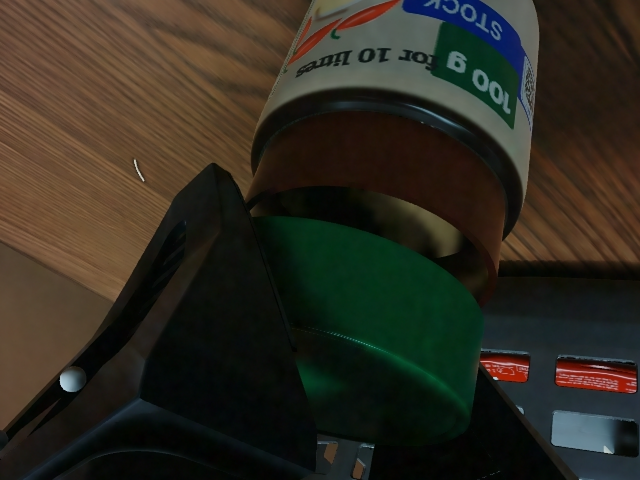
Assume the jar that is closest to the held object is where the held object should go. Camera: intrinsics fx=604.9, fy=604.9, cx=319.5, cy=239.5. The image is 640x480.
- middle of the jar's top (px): x=361, y=264
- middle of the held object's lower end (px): x=330, y=304
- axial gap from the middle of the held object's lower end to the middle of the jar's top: 9.0 mm
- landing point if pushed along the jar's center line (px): x=340, y=270
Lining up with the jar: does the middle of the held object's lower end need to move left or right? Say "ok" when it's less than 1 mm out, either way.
right
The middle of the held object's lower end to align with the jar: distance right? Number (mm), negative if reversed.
+4.2
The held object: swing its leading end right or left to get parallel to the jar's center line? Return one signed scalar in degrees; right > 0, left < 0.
+0.4
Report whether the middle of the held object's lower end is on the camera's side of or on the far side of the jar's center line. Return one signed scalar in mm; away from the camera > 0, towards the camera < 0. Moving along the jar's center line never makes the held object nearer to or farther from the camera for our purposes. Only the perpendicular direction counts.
+5.2
